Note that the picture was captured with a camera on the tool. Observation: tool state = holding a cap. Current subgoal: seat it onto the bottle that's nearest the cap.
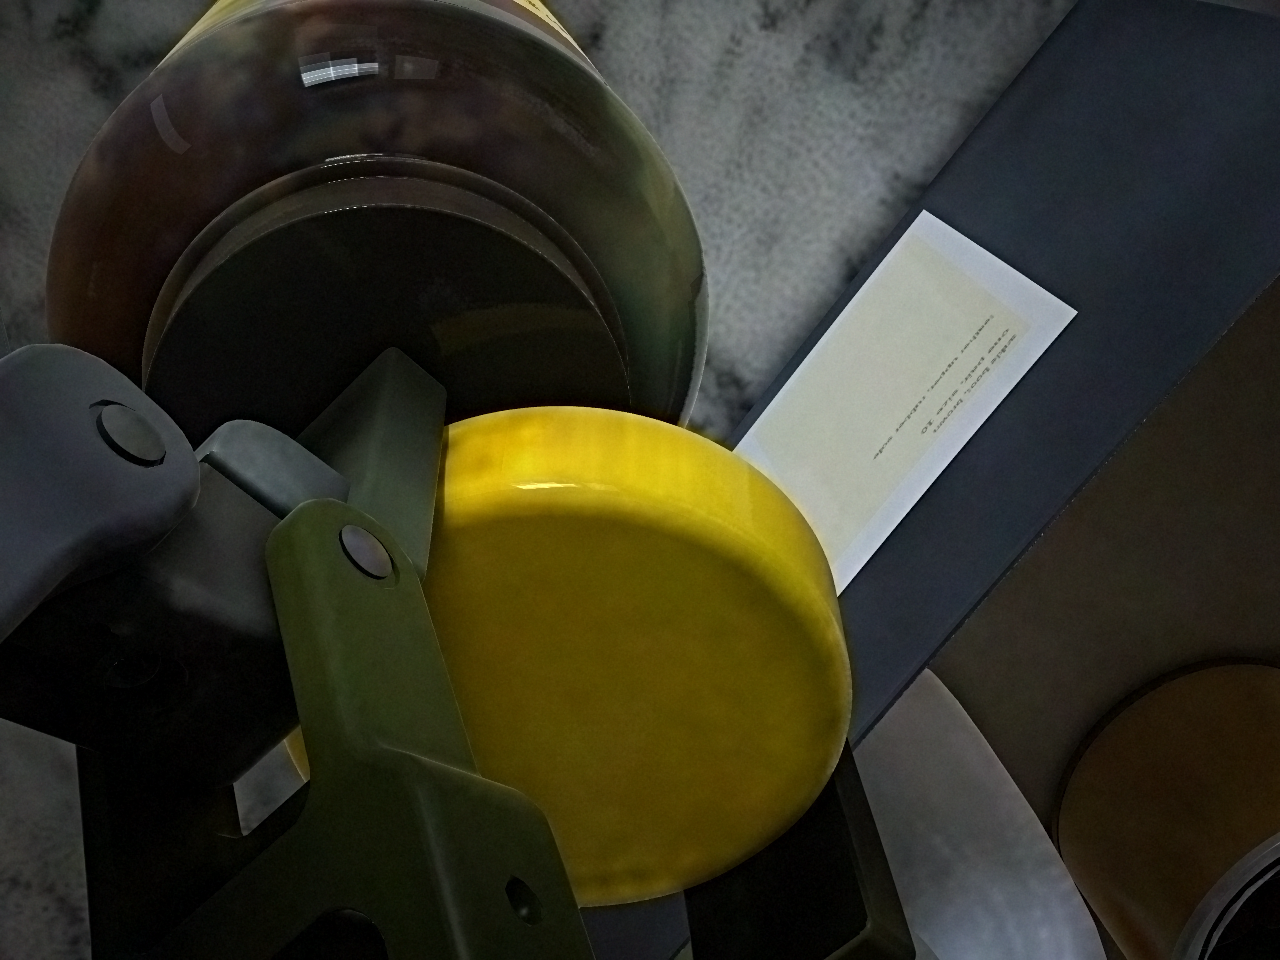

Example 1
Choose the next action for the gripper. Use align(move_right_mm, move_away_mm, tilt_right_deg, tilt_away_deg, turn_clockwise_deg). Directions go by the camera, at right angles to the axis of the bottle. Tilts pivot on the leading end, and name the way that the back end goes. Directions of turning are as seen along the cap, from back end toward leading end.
align(-15.0, -21.8, 10, -9, 0)
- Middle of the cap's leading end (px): (569, 630)
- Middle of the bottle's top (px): (394, 437)
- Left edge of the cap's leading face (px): (303, 644)
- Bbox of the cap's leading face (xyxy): [300, 404, 836, 815]
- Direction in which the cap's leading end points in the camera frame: [-0.01, -0.56, 0.83]
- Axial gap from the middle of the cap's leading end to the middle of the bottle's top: 7 mm
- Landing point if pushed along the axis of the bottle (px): (561, 596)
